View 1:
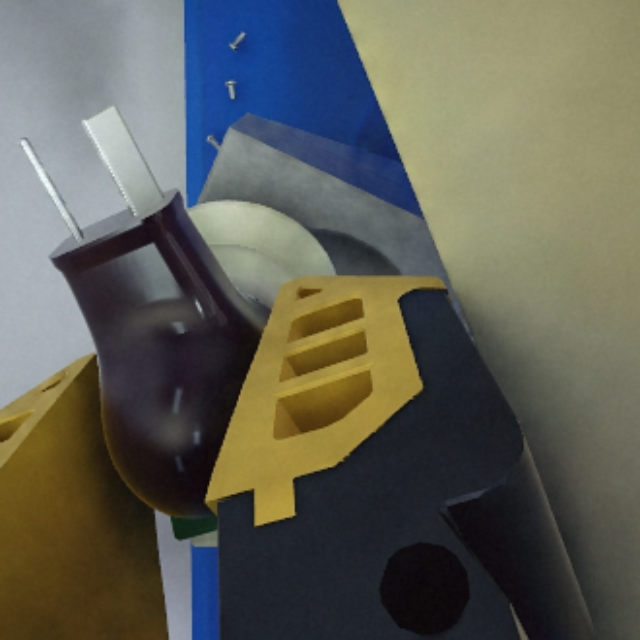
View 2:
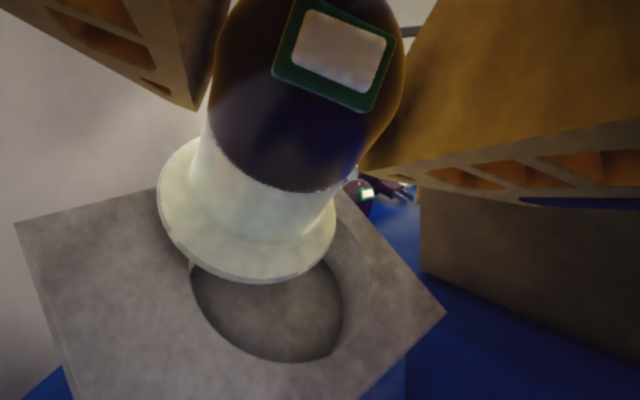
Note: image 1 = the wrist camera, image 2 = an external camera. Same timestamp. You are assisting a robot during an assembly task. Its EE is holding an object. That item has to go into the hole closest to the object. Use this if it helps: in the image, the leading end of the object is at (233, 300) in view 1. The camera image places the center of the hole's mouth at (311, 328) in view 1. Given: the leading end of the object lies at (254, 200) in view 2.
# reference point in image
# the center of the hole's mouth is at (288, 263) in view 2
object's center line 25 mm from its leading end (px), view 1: (218, 358)
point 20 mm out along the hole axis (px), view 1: (302, 371)
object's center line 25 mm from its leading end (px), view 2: (282, 139)
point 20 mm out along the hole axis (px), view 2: (312, 220)
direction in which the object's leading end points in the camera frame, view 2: [-0.39, 0.55, 0.74]
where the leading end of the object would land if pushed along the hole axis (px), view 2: (250, 210)
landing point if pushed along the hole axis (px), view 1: (237, 293)
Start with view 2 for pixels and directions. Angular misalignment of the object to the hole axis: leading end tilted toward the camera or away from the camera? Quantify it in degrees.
4° away
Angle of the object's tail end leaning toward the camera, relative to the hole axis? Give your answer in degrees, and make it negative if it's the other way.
4
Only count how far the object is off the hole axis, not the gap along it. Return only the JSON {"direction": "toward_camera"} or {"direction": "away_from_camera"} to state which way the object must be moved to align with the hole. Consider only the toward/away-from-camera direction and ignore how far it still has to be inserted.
{"direction": "toward_camera"}
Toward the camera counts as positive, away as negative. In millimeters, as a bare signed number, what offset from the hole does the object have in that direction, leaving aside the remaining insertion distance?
-11.8
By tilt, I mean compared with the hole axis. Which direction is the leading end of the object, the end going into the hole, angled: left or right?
left
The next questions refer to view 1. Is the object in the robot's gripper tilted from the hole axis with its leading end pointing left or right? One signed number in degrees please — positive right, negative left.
-5
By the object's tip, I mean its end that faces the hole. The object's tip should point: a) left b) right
b
